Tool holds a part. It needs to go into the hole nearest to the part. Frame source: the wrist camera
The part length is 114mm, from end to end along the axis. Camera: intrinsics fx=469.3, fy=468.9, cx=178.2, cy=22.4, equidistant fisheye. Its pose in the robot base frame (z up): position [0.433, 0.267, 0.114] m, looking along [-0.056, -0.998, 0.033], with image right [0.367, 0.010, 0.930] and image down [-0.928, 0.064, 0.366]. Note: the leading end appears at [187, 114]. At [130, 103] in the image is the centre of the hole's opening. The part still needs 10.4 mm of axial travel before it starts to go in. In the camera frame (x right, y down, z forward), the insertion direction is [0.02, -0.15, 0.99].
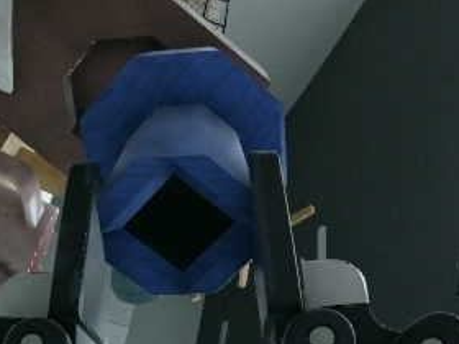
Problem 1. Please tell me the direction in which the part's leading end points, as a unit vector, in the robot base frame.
[-0.02, -1.00, 0.06]

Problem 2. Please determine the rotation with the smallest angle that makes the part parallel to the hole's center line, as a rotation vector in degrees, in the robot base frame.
[3, 0, 6]

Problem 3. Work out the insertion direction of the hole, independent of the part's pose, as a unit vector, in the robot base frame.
[0.10, -1.00, 0.00]

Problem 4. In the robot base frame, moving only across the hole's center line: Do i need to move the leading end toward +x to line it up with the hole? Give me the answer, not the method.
No

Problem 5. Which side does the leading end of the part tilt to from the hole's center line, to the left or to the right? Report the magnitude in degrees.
Right, 2°

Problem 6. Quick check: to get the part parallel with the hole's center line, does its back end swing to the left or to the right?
Right

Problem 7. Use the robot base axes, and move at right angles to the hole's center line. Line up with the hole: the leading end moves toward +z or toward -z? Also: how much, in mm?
-z, 25.2 mm

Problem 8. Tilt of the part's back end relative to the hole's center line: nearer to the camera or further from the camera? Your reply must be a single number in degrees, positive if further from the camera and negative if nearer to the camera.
-7

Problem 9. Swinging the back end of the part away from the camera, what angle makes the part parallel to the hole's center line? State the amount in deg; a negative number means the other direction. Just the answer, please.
7

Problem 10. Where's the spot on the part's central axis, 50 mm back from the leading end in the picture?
[184, 146]

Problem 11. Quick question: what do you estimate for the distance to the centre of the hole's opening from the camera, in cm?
22.1 cm

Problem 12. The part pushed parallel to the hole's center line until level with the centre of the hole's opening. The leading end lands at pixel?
[187, 107]

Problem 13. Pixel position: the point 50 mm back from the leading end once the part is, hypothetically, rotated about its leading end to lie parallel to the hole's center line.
[186, 163]
